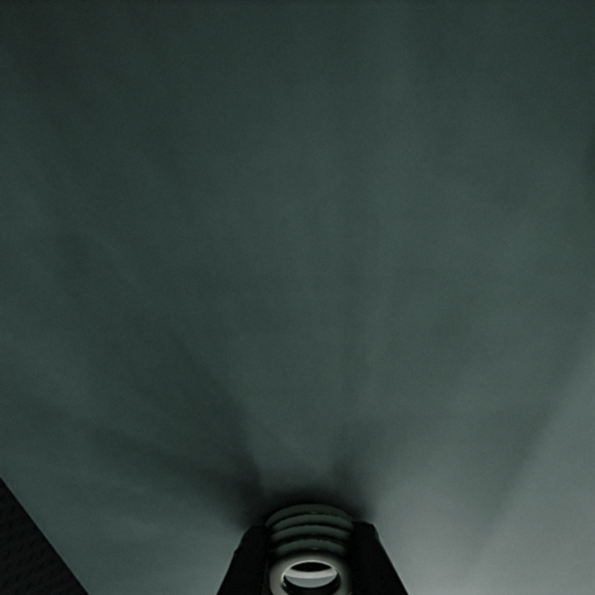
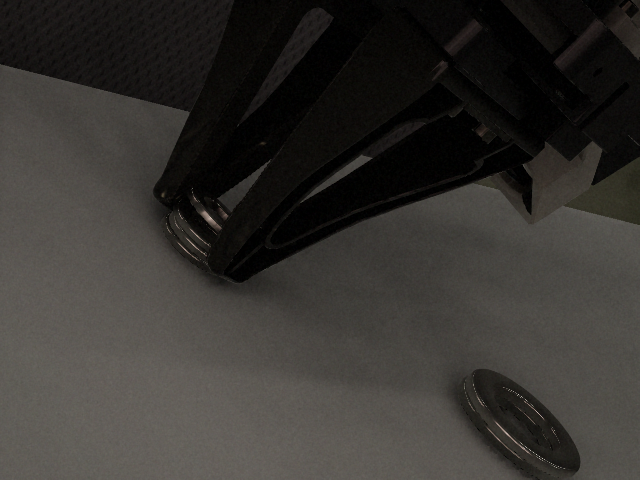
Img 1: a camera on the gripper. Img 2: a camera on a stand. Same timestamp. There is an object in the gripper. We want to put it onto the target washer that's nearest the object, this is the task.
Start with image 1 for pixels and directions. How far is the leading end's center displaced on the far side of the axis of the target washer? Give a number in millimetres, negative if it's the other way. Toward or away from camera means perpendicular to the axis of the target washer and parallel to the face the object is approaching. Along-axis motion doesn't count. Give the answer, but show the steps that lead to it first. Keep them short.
Image 1: leading end at (310, 570), target washer at (310, 558)
Image 2: leading end at (216, 219), target washer at (212, 226)
Let g be the gap along the axis, d the offset away from image 1's camera, and s the offset to the right in image 1
s ≈ -0.1 mm
In image 1 it looks 2.0 mm out along the axis: 0.92 g + 0.4 d = 2.0
In image 2 it looks 1.8 mm out along the axis: 0.94 g - 0.29 d - 0.18 s = 1.8
Solving: g = 2.0 mm, d = 0.4 mm
Final answer: +0.4
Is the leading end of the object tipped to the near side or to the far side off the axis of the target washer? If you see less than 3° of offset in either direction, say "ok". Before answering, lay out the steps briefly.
If it were straight, the object would be seen about 67° from end-on
It's seen about 58° from end-on
Its back end leans 67 - 58 = 9° to the near side, so its leading end points to the far side
Final answer: far side
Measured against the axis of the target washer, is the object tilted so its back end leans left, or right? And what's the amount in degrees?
0°
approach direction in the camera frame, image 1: [0.00, -0.57, 0.82]
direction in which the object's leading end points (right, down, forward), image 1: [0.00, -0.43, 0.90]
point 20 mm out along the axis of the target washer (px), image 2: (265, 162)
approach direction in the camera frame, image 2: [-0.62, 0.72, 0.31]
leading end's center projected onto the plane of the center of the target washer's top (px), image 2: (210, 226)
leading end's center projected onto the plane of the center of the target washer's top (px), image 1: (310, 559)
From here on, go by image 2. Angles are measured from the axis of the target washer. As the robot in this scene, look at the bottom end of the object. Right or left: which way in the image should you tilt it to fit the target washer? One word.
right
